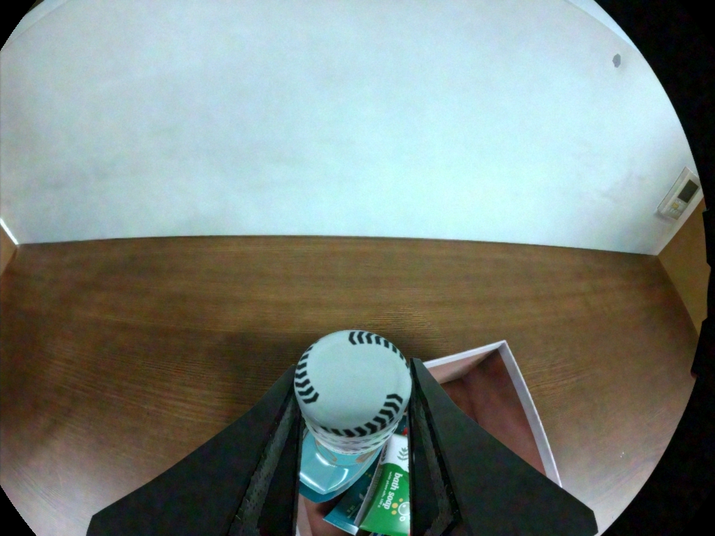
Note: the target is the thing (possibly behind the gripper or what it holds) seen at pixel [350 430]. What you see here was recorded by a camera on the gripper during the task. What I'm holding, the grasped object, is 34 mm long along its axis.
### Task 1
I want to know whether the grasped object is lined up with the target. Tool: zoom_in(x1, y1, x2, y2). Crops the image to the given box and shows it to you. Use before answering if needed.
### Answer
zoom_in(280, 330, 430, 480)
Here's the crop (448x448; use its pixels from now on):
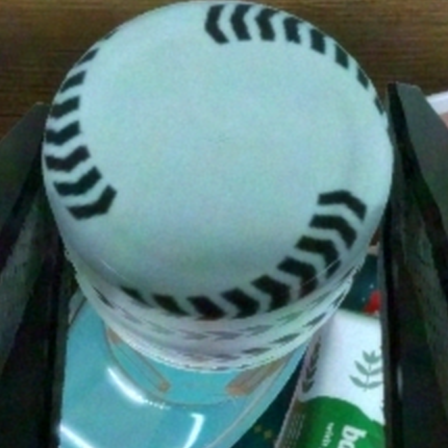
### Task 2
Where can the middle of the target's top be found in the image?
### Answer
(208, 300)
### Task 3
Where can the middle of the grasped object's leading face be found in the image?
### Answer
(213, 244)
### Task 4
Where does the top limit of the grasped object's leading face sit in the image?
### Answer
(214, 125)
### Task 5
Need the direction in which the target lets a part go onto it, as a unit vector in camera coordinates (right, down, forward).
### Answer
[-0.10, 0.62, 0.78]
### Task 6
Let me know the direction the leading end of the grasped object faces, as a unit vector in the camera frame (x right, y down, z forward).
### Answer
[-0.03, 0.70, 0.72]
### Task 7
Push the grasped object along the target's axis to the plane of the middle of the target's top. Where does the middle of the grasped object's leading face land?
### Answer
(210, 252)
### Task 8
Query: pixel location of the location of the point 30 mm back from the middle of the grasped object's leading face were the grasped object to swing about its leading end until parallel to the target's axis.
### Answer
(240, 189)
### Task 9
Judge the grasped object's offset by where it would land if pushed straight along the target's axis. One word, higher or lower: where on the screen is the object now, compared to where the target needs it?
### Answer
higher
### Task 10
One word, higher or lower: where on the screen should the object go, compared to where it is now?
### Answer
lower
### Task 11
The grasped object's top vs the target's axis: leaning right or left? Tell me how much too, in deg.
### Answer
Left, 4.0 deg
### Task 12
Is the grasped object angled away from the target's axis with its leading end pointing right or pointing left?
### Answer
Right
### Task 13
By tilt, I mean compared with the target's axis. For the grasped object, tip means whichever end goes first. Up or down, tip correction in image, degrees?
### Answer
Up 6.0°
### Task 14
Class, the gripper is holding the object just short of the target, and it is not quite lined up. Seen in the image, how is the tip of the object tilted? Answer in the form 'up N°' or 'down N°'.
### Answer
down 6.0°
